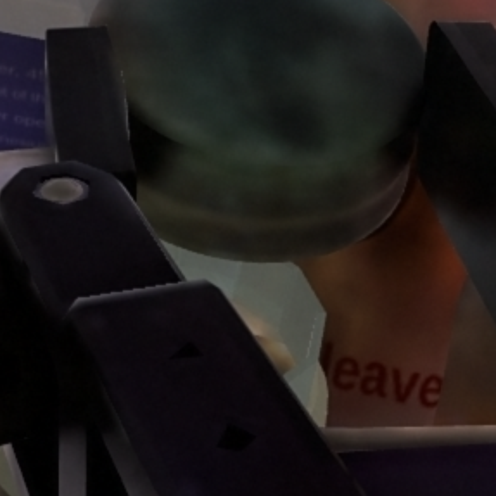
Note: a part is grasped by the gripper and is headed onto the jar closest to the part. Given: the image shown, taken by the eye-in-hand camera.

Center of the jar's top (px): [192, 302]
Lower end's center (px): [239, 137]
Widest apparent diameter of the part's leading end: 337 px
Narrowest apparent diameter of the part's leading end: 222 px
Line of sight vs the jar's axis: 50°
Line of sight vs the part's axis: 50°
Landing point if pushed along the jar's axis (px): [205, 321]
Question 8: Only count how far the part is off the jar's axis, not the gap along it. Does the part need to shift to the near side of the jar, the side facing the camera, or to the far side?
far
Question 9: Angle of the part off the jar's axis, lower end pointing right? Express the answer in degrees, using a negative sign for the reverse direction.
0
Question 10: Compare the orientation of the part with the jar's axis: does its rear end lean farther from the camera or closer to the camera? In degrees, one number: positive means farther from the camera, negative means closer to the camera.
-7
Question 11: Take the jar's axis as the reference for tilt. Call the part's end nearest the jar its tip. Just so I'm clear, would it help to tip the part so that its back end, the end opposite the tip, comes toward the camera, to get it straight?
No
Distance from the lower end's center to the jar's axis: 4.2 mm
